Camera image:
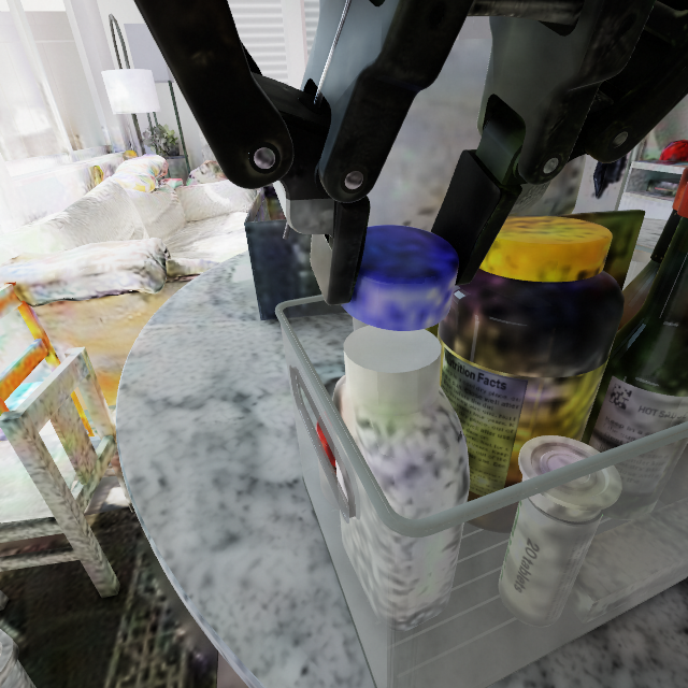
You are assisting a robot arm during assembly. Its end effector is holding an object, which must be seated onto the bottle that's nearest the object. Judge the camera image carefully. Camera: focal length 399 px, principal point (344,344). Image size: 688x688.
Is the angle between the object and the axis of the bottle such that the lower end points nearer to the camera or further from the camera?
Further
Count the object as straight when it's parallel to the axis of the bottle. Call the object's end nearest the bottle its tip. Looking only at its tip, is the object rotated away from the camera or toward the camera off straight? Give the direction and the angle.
Away from the camera, 9°
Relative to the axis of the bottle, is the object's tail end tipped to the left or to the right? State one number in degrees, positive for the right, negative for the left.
5
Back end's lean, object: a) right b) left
a
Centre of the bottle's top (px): (392,344)
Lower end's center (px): (393,296)
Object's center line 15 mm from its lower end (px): (398,256)
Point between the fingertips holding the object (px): (391,277)
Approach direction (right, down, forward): [0.04, 0.87, 0.49]
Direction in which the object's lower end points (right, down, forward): [-0.03, 0.77, 0.63]
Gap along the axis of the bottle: 18.7 mm
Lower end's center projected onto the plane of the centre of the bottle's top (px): (392,344)
